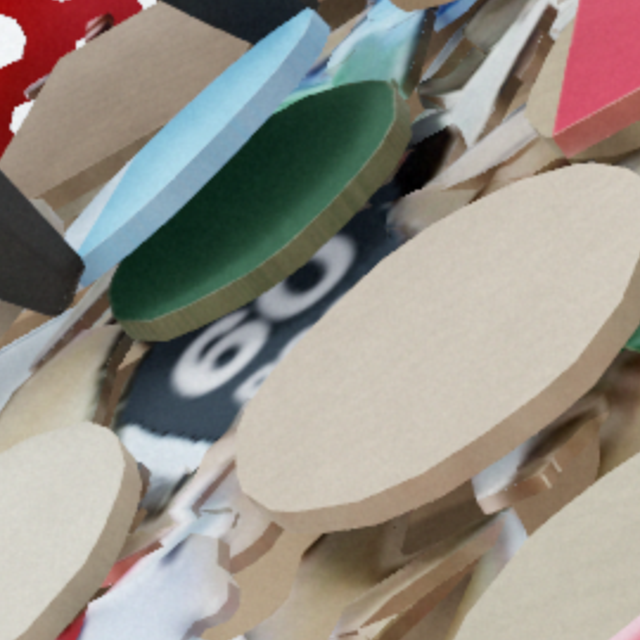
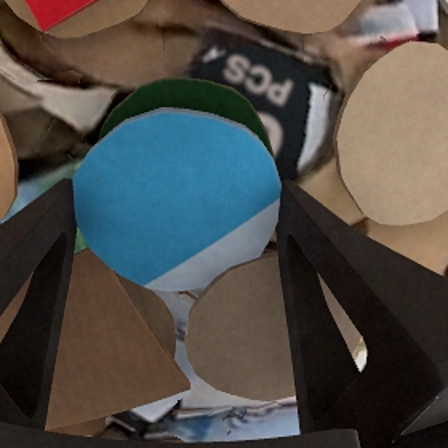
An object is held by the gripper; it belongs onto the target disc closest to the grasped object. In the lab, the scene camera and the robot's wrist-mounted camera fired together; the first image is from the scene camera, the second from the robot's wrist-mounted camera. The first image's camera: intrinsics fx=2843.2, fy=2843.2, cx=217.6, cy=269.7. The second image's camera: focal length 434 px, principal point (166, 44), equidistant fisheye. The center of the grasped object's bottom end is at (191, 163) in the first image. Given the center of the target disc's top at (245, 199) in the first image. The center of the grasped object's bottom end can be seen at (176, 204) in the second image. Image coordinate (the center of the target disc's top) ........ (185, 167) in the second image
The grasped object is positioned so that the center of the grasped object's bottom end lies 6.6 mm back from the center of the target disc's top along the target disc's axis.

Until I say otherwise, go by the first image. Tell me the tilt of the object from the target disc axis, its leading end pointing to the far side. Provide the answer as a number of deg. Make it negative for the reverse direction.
-9.8

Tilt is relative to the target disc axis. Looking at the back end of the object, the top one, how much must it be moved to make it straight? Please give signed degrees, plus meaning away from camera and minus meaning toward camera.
-9.8°

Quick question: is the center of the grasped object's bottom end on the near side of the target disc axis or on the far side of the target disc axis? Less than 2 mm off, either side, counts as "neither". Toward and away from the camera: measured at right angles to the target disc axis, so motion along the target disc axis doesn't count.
far side

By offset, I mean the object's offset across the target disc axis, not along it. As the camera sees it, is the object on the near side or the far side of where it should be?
the far side

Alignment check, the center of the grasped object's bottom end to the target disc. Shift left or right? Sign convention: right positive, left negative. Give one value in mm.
3

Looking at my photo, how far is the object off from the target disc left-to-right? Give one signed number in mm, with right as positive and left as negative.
-3 mm

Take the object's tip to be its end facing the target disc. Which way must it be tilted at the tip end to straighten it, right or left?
left

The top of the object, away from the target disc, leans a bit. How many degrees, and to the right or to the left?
5.5° to the left
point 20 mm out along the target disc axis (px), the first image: (161, 93)
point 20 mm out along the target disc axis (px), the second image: (187, 181)
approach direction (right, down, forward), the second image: [0.01, 0.10, 0.99]
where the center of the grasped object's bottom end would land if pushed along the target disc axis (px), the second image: (176, 198)
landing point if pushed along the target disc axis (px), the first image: (218, 197)
